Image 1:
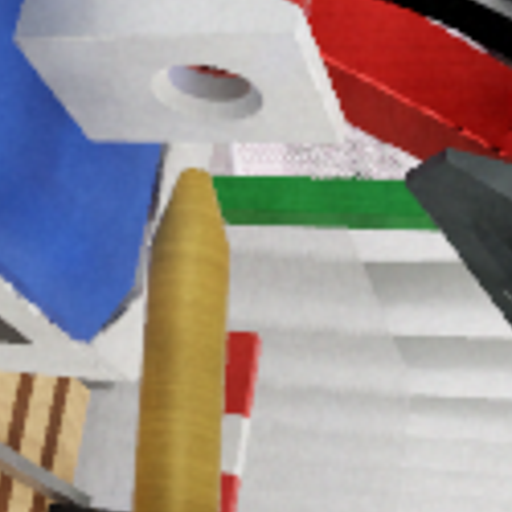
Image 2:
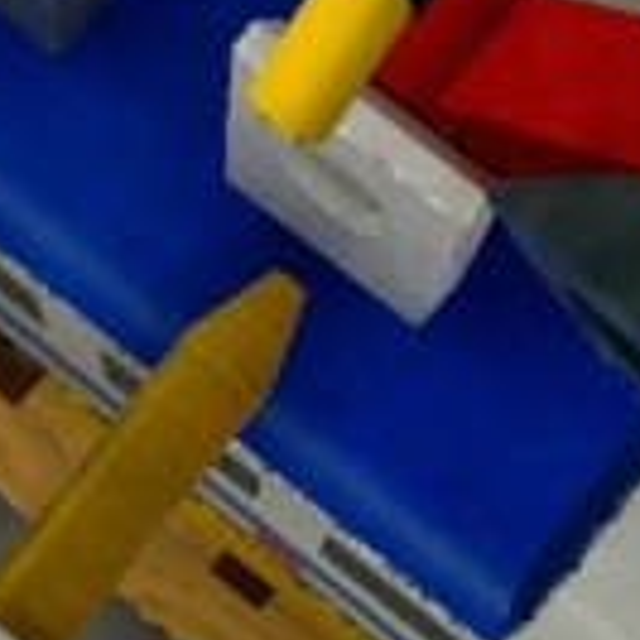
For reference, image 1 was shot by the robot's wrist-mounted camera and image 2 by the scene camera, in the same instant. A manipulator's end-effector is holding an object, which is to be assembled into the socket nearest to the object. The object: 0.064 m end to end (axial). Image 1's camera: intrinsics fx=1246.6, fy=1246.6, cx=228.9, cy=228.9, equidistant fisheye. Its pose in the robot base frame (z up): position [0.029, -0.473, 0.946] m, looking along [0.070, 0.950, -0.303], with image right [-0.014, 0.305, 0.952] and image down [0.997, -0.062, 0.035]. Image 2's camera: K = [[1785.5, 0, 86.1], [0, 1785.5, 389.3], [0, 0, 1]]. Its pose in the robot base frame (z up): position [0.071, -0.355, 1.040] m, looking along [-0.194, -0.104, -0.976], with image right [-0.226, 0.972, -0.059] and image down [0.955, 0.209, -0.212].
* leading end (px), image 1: (194, 174)
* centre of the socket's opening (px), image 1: (207, 92)
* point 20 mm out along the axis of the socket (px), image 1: (169, 275)
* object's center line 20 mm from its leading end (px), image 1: (183, 368)
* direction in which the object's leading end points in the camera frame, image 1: [0.04, -0.93, 0.37]
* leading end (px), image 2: (289, 285)
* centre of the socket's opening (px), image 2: (336, 188)
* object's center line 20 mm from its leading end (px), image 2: (133, 479)
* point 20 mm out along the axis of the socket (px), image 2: (173, 380)
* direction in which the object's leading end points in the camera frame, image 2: [0.62, -0.75, 0.23]
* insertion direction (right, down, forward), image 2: [0.65, -0.76, 0.10]
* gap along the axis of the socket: 8.3 mm
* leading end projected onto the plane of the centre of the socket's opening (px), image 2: (356, 206)
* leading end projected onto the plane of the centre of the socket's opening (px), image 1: (209, 102)

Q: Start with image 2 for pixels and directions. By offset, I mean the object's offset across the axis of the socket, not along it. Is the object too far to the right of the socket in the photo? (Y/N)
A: Y

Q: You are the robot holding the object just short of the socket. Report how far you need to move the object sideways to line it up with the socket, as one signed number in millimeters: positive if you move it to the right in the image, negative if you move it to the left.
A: -2.1 mm

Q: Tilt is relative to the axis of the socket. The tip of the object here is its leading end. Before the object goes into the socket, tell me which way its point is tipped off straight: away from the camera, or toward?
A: Away

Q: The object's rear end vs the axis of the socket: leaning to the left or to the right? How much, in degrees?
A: 1° right
